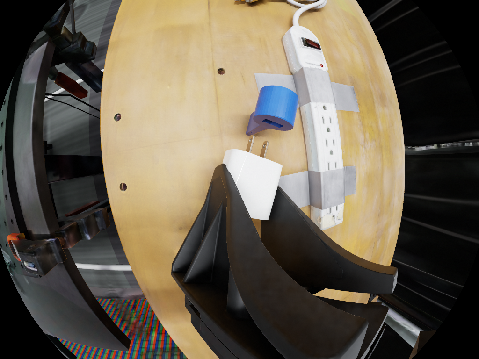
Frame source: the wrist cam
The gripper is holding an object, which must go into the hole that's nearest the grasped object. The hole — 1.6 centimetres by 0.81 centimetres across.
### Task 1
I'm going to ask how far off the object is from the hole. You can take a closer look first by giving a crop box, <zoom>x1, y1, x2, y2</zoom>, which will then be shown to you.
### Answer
<zoom>210, 100, 320, 210</zoom>
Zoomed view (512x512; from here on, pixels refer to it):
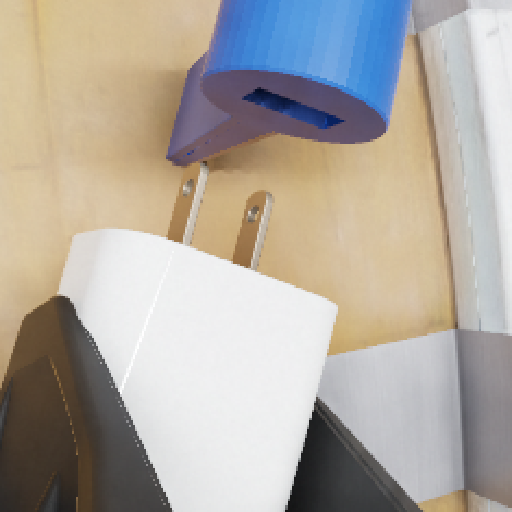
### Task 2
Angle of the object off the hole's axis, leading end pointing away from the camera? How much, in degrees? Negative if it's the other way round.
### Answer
+4
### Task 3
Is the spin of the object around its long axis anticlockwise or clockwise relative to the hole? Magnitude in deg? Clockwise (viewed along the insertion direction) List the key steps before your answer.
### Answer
Across its leading end, its midline runs from (194, 163) to (266, 193)
Matched to the hole, that would run from (191, 164) to (269, 192)
So it's rolled about 10° clockwise
So: clockwise, 10 deg
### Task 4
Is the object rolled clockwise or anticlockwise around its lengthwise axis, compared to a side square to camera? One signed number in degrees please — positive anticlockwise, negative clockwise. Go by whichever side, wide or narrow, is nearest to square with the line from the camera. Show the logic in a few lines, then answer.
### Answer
Across its leading end, its midline runs from (194, 163) to (266, 193)
Square to the camera, that would run from (188, 167) to (273, 189)
So it's rolled about 28° clockwise
So: -28
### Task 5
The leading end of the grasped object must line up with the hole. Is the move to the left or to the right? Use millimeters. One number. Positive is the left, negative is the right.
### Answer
-7.2
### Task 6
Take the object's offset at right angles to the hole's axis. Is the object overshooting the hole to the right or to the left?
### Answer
left
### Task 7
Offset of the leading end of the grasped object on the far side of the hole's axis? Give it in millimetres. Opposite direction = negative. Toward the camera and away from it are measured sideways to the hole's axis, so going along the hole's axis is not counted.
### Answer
+0.5
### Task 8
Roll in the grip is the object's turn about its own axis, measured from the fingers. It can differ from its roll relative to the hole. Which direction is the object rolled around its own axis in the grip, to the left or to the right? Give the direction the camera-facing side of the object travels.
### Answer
left
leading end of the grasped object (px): (231, 178)
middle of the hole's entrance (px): (293, 109)
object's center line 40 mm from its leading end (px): (168, 417)
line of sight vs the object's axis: 74 deg
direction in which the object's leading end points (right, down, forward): [0.26, -0.97, 0.02]
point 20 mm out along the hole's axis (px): (266, 223)
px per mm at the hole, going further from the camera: 1.9
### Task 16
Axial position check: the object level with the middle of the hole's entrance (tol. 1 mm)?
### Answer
no
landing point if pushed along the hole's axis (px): (250, 99)
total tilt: 4 deg
